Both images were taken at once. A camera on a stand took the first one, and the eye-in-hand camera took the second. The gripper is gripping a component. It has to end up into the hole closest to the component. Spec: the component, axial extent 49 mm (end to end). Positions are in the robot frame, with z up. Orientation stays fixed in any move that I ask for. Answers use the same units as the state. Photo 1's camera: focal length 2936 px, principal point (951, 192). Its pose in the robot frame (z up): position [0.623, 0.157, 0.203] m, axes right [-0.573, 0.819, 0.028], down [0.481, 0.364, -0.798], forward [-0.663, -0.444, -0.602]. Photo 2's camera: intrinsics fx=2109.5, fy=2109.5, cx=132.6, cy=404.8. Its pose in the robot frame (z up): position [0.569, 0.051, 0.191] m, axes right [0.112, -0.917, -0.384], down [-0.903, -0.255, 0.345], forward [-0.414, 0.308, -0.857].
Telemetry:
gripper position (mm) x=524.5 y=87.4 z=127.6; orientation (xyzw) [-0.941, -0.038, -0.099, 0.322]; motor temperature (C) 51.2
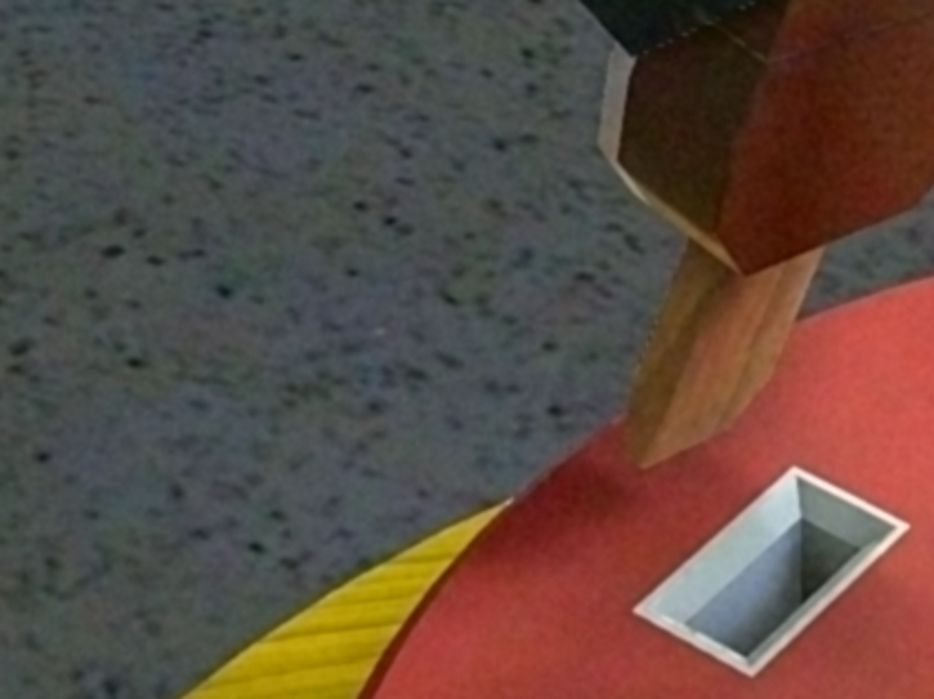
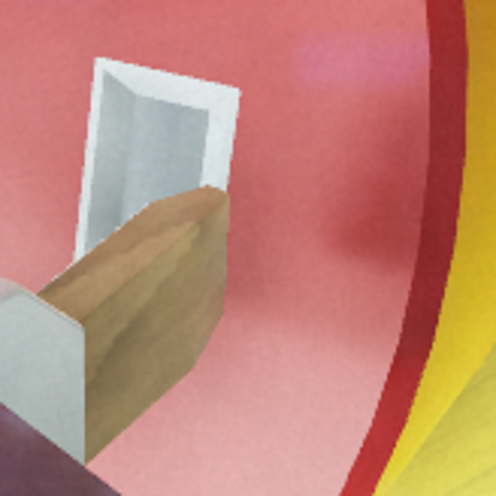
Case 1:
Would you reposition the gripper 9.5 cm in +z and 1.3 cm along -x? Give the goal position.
x=511.5 y=87.4 z=222.6
